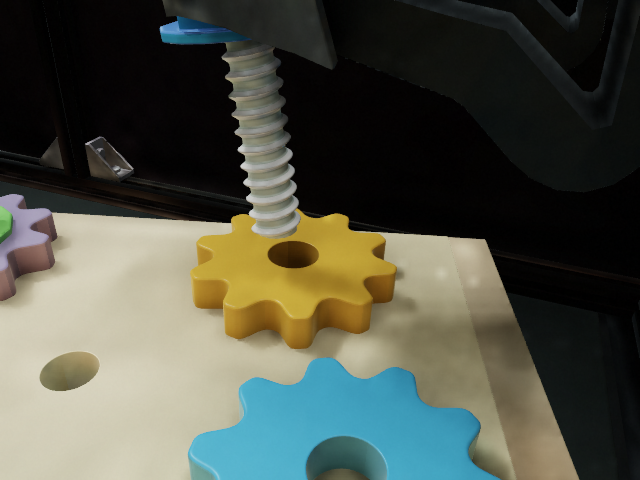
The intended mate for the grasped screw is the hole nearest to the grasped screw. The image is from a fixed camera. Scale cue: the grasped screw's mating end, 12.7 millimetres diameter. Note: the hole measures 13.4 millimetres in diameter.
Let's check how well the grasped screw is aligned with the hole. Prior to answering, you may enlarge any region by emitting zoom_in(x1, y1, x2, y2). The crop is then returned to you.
zoom_in(100, 0, 470, 370)
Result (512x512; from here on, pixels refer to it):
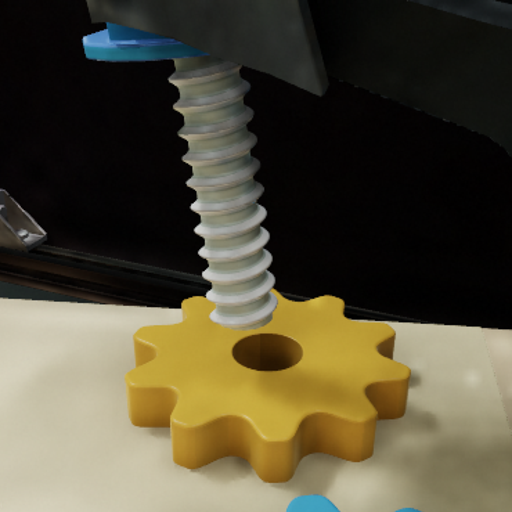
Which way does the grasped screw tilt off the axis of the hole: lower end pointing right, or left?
Right
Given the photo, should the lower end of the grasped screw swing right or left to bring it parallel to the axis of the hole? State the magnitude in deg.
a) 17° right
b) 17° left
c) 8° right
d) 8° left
d
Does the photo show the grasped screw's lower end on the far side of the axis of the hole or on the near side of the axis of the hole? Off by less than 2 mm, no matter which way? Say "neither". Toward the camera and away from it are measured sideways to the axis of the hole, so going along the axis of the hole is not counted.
Near side
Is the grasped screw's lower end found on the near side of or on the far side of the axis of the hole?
Near side
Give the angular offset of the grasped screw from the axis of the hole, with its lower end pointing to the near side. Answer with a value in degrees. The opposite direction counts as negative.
3
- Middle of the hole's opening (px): (267, 351)
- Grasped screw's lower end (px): (241, 319)
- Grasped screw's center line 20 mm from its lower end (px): (225, 211)
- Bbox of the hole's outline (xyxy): [232, 333, 303, 370]
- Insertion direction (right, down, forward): [-0.04, 0.86, 0.51]
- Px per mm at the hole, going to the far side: 2.8
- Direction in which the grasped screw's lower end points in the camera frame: [0.10, 0.88, 0.47]
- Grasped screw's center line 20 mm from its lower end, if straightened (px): (241, 212)
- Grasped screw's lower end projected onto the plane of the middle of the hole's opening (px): (241, 371)
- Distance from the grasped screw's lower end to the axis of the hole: 8.5 mm
